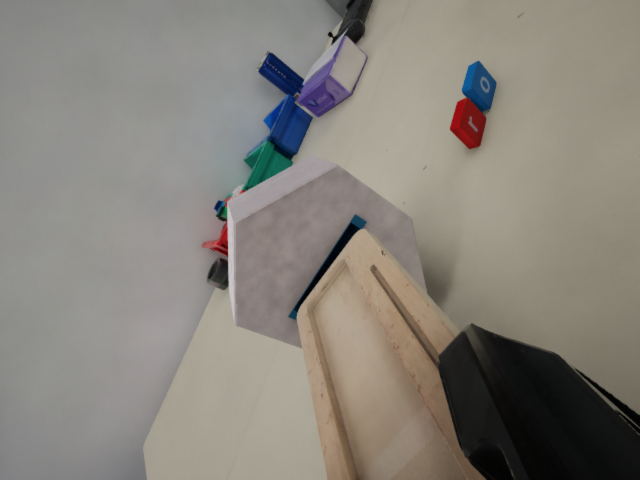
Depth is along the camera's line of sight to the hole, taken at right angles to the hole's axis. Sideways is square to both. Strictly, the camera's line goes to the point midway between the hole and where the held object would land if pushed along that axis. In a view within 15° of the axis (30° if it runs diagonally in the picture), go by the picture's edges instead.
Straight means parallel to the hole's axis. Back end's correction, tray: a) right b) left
a
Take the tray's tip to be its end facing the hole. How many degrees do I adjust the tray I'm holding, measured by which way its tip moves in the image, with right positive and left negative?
-8°
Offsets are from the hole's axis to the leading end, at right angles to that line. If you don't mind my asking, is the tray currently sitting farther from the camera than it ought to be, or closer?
closer
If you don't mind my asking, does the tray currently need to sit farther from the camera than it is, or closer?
farther
